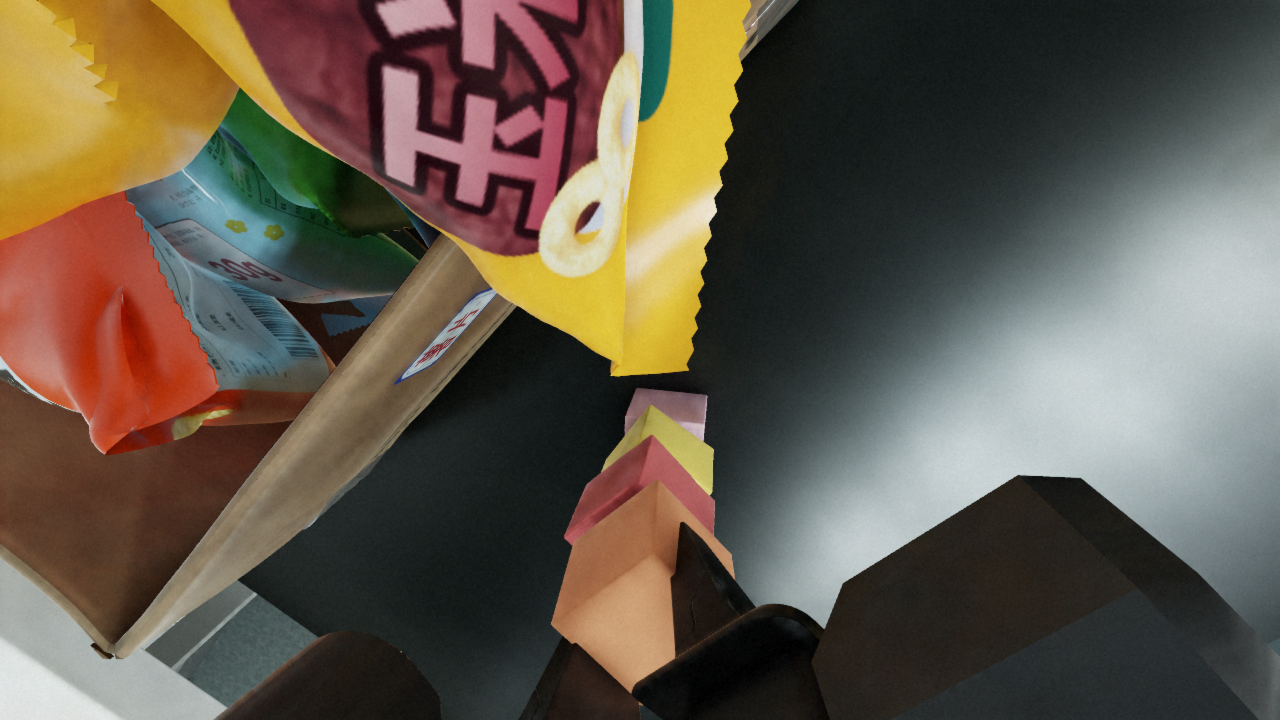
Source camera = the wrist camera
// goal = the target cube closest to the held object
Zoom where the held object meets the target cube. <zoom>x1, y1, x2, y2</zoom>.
<zoom>510, 320, 860, 670</zoom>
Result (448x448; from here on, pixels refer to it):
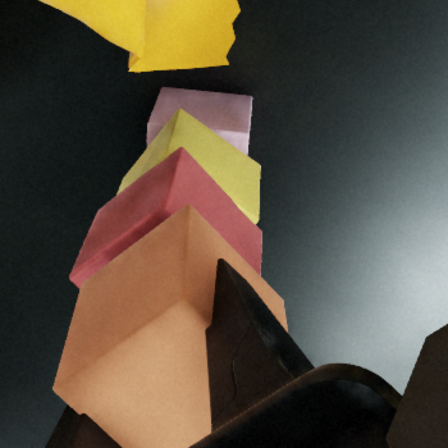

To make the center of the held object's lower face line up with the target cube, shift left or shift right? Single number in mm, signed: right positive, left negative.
-5

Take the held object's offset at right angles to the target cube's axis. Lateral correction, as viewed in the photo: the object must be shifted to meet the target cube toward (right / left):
Left

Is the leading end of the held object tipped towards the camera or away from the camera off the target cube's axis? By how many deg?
Away, 1°

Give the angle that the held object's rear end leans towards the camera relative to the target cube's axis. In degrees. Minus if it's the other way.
1

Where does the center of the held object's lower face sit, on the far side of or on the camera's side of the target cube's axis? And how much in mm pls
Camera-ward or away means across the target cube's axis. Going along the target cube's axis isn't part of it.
Camera's side, 9 mm

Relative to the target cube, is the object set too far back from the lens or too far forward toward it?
Too far forward toward the lens, 9 mm.

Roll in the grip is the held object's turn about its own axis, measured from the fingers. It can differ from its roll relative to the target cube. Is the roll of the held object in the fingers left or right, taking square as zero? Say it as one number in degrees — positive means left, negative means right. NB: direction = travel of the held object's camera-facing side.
0

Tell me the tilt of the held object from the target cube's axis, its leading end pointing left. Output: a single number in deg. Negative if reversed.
4

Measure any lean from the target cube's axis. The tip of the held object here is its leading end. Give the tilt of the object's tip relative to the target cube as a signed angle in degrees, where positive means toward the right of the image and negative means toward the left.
-4°
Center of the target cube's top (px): [162, 292]
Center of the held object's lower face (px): [182, 290]
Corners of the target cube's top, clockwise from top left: [65, 278], [163, 205], [261, 306], [160, 372]
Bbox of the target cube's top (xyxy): [65, 205, 261, 372]
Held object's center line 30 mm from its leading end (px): [175, 383]
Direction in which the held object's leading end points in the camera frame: [0.06, -0.32, 0.95]
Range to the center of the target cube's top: 20.0 cm
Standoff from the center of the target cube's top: 9 mm
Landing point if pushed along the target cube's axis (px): [186, 268]
